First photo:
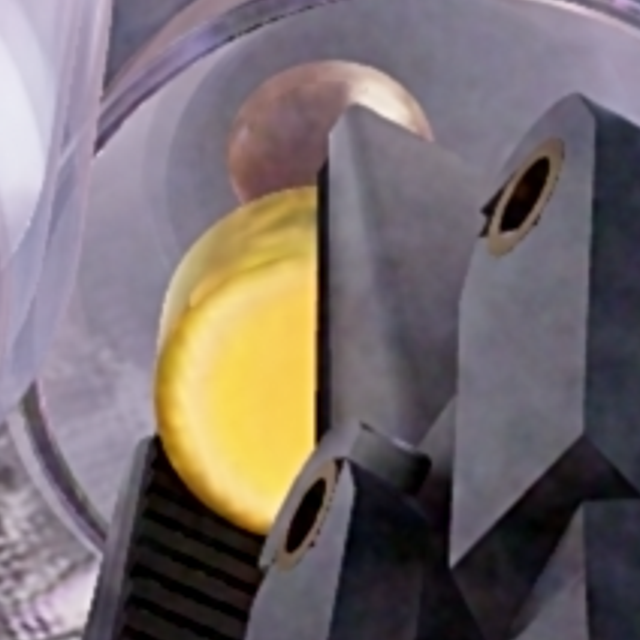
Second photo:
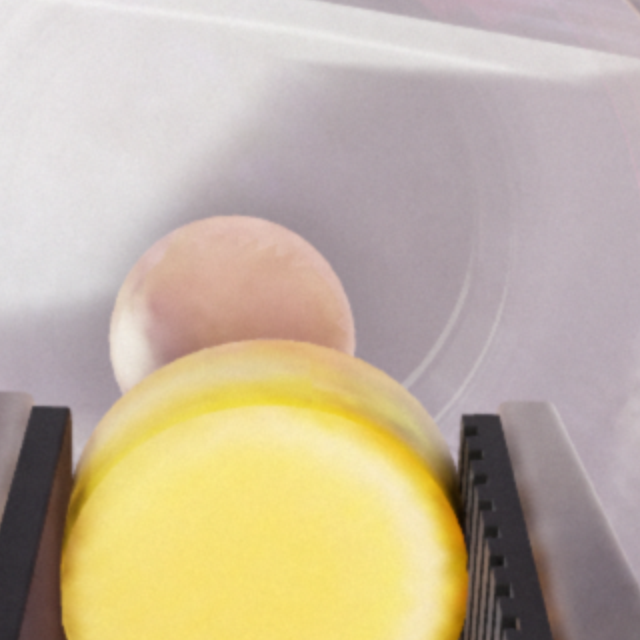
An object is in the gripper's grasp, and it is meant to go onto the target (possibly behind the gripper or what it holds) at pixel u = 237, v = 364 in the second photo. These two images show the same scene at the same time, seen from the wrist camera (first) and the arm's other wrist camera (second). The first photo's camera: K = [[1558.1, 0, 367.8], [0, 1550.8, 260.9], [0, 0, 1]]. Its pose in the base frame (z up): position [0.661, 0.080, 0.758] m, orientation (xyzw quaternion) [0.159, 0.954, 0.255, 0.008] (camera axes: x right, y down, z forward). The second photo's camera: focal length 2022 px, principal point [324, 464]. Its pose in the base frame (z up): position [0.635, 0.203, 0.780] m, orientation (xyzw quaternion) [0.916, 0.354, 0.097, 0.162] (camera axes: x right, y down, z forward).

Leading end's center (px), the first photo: [319, 331]
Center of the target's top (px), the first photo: [333, 186]
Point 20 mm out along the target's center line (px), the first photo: [342, 270]
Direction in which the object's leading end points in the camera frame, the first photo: [-0.08, -0.44, 0.90]
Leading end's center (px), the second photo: [265, 515]
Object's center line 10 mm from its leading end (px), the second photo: [262, 567]
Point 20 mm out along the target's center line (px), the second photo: [242, 438]
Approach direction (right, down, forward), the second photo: [-0.06, -0.37, 0.93]
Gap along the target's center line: 31.7 mm
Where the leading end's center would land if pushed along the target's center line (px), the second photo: [253, 388]
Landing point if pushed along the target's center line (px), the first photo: [309, 188]
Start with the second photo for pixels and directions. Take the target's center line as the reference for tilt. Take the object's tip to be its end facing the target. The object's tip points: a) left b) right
b
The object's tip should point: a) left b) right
a
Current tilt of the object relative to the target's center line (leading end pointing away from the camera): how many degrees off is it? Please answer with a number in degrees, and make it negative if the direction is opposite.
-1
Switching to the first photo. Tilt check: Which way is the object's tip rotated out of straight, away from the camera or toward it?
The tip is rotated 3° away from the camera.
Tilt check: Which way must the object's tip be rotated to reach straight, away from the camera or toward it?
The tip must be rotated 3° toward the camera.
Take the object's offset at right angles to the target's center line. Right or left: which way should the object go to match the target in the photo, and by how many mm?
Right, 2.9 mm
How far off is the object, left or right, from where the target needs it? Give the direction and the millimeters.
2.9 mm left
